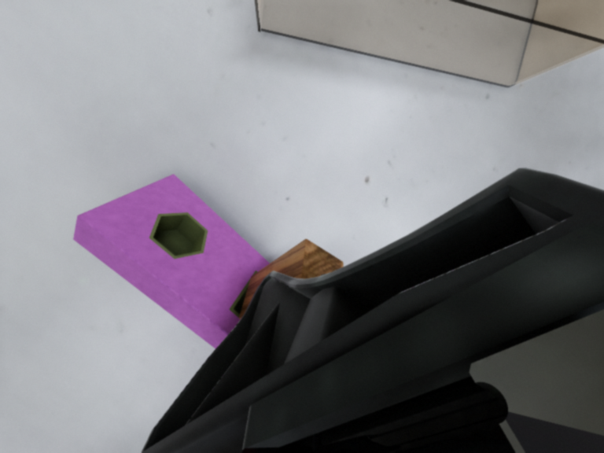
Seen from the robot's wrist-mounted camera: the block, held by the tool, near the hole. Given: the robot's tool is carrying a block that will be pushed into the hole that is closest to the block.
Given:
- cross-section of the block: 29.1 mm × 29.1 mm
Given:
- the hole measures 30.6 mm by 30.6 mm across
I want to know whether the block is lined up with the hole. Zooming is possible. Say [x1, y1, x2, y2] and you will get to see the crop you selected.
[220, 250, 370, 400]
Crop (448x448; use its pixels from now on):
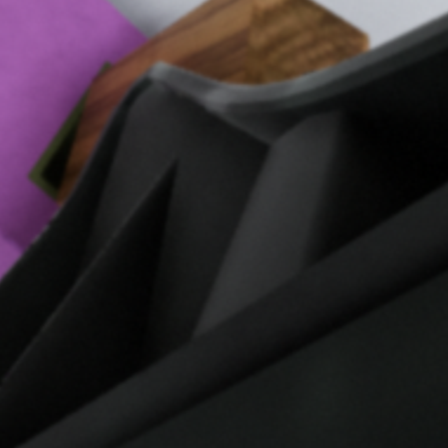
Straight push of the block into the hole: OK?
Not yet. Swing the block's tail end 3 deg away from the viewer, pivoting on its leading end. Turn it 17 deg clockwise, as seen from its tail end. Then slide it straight in.
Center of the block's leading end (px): [130, 160]
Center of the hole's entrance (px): [127, 162]
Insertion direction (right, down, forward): [-0.66, 0.49, 0.56]
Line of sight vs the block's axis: 35 deg
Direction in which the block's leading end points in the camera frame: [-0.64, 0.48, 0.60]
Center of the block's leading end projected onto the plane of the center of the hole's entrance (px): [127, 162]
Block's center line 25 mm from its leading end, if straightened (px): [200, 124]
